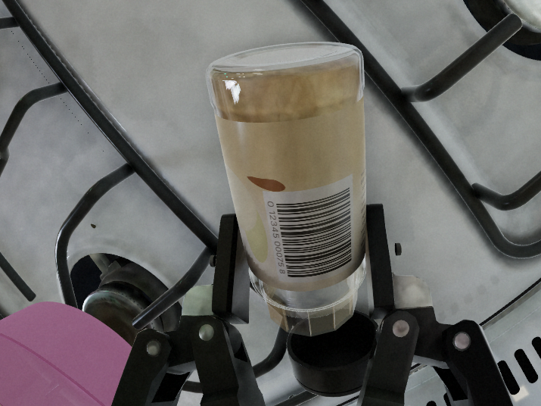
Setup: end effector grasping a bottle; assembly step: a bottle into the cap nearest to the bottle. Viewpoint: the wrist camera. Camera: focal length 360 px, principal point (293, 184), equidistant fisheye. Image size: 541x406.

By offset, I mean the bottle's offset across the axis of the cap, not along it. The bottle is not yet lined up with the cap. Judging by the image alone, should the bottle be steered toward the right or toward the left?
Toward the right

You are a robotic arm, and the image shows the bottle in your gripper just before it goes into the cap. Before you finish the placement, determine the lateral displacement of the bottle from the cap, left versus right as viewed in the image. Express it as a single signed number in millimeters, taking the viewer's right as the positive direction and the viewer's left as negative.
-6.7 mm

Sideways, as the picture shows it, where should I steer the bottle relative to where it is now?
Further right

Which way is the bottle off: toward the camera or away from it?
Toward the camera, 1.7 mm.

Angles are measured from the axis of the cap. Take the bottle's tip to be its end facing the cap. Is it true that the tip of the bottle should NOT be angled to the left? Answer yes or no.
yes

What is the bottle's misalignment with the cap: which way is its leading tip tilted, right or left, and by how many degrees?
Left, 3 degrees

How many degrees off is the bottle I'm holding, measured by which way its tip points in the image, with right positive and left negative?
-3°

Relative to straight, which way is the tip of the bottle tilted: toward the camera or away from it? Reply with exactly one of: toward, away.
away

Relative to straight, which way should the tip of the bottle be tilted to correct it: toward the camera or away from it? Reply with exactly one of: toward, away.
toward
